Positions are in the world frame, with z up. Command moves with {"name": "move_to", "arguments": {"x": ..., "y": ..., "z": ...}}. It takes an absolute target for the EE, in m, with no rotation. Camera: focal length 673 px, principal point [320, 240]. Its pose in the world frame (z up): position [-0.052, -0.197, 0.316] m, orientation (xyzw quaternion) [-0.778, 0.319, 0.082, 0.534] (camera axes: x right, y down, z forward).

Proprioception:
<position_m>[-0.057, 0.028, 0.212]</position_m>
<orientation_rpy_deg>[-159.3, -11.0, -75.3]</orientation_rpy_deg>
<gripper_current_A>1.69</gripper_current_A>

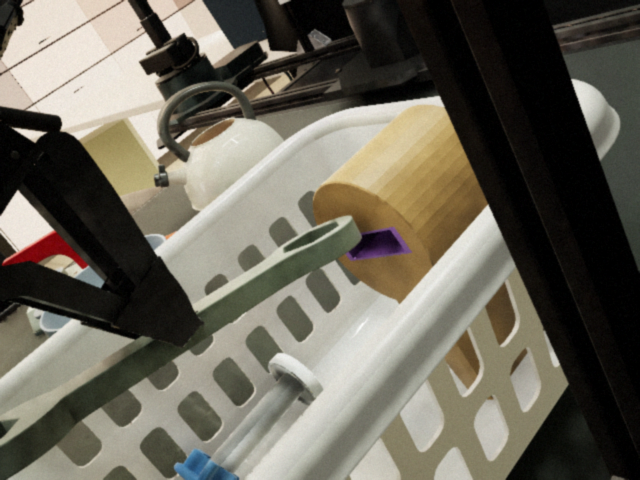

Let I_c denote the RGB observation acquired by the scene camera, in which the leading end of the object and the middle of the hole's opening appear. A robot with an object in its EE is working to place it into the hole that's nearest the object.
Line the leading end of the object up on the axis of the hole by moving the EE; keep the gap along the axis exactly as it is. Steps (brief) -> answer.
Now at [-0.057, 0.028, 0.212]
Move by [0.001, -0.003, -0.012]
x: -0.057 + 0.001 = -0.056
y: 0.028 - 0.003 = 0.025
z: 0.212 - 0.012 = 0.200
=> {"name": "move_to", "arguments": {"x": -0.056, "y": 0.025, "z": 0.200}}
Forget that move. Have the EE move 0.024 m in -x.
{"name": "move_to", "arguments": {"x": -0.081, "y": 0.028, "z": 0.212}}
